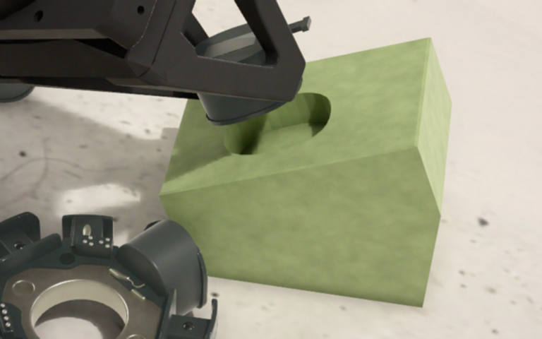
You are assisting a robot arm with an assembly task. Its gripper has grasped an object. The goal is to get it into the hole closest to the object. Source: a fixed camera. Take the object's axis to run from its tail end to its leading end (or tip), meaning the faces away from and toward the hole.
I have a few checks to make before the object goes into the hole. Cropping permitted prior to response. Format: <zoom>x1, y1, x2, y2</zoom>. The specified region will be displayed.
<zoom>170, 10, 400, 240</zoom>
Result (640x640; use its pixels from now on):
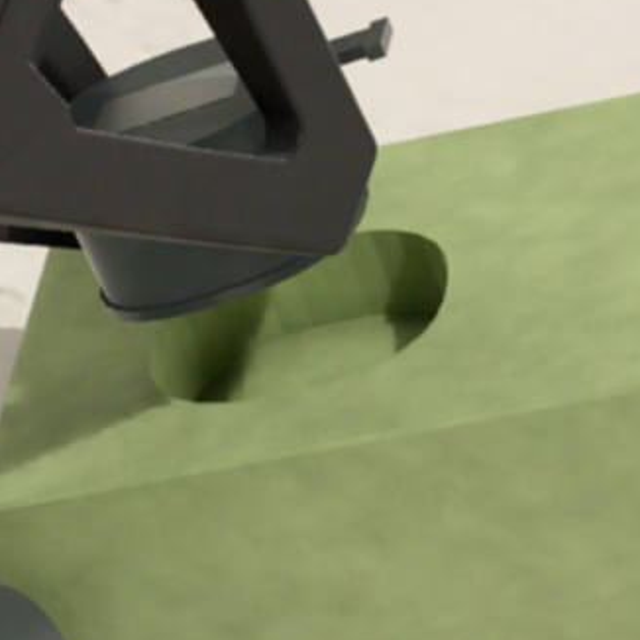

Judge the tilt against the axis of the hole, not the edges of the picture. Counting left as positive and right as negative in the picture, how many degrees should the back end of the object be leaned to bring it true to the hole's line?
-4°

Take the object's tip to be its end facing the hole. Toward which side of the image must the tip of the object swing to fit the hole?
Left

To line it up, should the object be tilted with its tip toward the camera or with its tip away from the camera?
Tilt it 7° with its tip away from the camera.

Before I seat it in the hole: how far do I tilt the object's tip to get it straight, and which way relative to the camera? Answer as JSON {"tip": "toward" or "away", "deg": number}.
{"tip": "away", "deg": 7}

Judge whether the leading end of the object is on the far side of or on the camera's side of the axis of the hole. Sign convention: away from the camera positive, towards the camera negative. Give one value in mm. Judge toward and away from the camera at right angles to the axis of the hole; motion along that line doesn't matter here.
-2.2

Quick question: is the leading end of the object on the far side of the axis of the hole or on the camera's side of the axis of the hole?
Camera's side
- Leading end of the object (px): x=237, y=247
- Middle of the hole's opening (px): x=298, y=315
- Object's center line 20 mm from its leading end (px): x=168, y=102
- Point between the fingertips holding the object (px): x=238, y=199
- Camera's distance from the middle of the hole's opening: 62.0 cm
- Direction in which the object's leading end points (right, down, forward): [0.39, 0.82, 0.43]
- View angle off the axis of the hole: 59 deg
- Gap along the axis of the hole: 12.9 mm
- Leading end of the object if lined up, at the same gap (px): x=264, y=226
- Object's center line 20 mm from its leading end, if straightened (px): x=181, y=105
